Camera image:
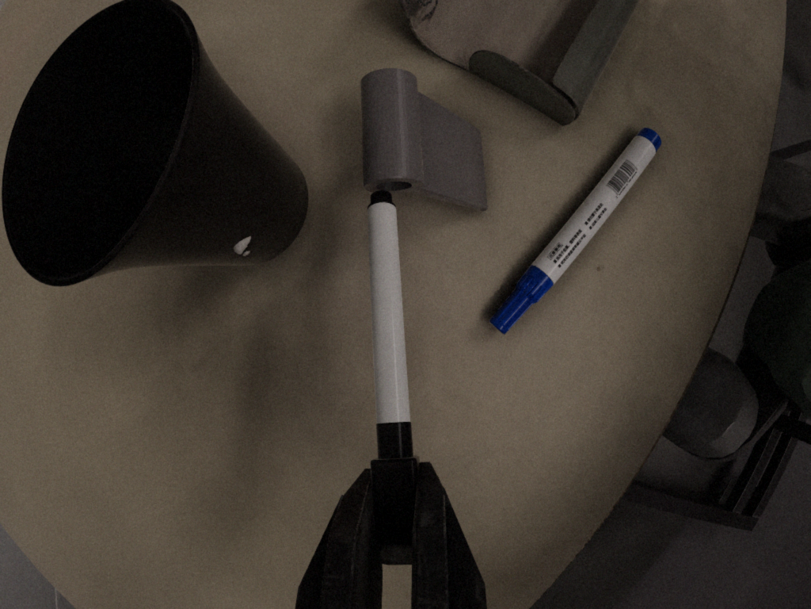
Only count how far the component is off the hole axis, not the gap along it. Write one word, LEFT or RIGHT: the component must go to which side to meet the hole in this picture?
RIGHT
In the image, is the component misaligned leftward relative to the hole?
Yes
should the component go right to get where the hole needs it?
yes
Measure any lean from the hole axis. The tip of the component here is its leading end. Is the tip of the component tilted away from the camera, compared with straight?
Yes
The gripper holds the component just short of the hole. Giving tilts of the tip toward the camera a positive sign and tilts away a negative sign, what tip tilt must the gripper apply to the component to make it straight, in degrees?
+20°
